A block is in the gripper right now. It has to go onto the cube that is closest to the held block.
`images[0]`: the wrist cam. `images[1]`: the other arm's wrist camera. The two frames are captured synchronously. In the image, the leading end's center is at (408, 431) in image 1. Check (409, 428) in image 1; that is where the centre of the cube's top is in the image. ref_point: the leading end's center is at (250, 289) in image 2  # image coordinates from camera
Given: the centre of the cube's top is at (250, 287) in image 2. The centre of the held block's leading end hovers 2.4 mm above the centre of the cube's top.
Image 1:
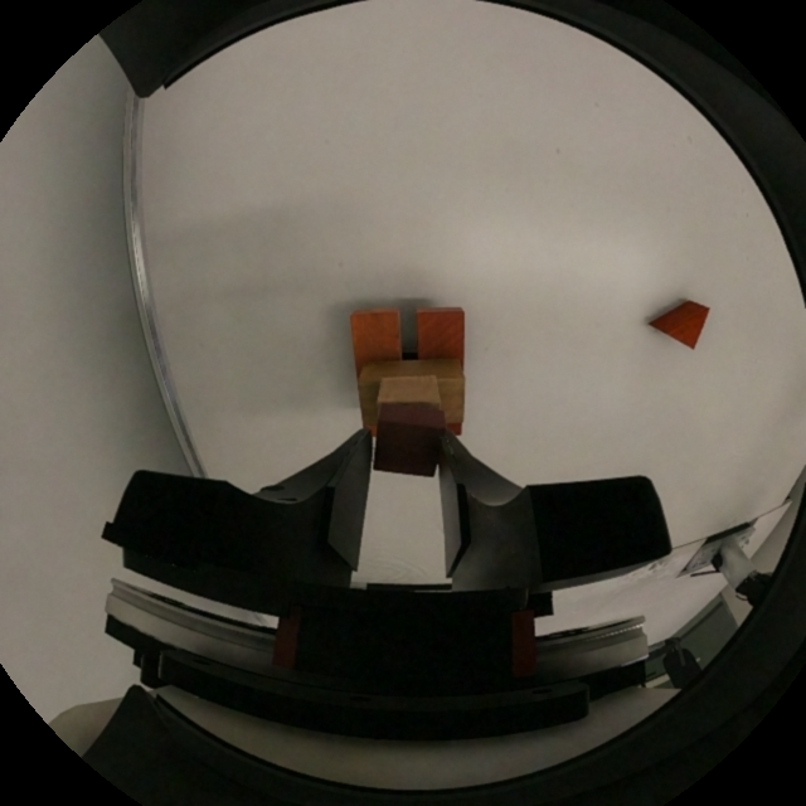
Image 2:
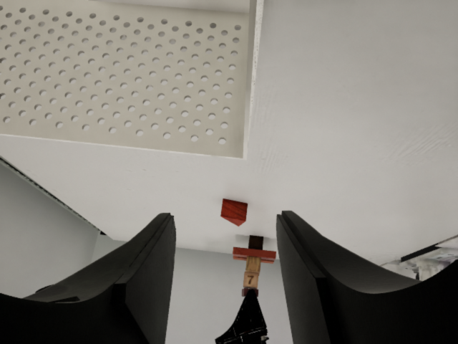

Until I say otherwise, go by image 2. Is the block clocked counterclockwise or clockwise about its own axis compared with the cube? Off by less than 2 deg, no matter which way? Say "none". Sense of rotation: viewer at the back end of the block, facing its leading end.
Clockwise

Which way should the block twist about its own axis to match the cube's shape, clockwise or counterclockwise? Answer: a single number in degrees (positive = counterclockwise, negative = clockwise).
+11

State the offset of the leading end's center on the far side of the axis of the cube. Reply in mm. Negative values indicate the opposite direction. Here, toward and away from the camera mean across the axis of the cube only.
+0.6
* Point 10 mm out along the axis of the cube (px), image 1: (409, 440)
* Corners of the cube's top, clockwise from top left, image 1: (376, 403), (440, 400), (440, 452), (382, 454)
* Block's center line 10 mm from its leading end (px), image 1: (408, 444)
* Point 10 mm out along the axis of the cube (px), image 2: (249, 292)
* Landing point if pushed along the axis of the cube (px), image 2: (250, 287)
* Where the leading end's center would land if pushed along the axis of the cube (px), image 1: (408, 428)

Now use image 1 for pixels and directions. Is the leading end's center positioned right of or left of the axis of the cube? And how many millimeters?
0.6 mm left

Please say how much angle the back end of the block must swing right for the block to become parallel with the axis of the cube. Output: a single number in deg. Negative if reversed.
+1
